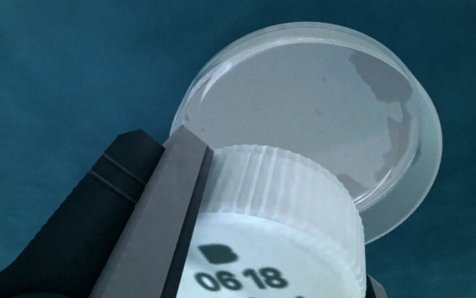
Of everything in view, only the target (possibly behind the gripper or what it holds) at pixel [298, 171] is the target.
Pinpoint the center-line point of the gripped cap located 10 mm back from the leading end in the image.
(253, 254)
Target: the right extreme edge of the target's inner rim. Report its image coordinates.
(434, 170)
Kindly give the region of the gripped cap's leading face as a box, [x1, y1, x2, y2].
[176, 142, 357, 268]
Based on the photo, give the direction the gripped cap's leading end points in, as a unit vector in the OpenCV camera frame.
[0.22, -0.62, 0.75]
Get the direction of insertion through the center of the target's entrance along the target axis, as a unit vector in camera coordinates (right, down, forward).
[0.09, -0.57, 0.82]
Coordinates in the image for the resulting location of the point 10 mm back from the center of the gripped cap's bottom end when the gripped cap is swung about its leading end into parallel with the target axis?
(260, 252)
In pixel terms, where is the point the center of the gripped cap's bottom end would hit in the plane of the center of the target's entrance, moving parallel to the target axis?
(263, 187)
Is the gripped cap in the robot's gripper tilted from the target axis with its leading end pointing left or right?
Right
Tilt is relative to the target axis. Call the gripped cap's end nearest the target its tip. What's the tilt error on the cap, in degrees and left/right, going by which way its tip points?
7.9° right
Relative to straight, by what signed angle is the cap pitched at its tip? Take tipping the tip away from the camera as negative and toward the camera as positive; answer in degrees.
+4.2°
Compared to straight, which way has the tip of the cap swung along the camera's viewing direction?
Toward the camera
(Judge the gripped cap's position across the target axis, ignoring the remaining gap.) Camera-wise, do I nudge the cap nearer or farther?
nearer
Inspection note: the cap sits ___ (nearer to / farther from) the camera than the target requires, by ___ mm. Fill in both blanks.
Farther from, 5 mm
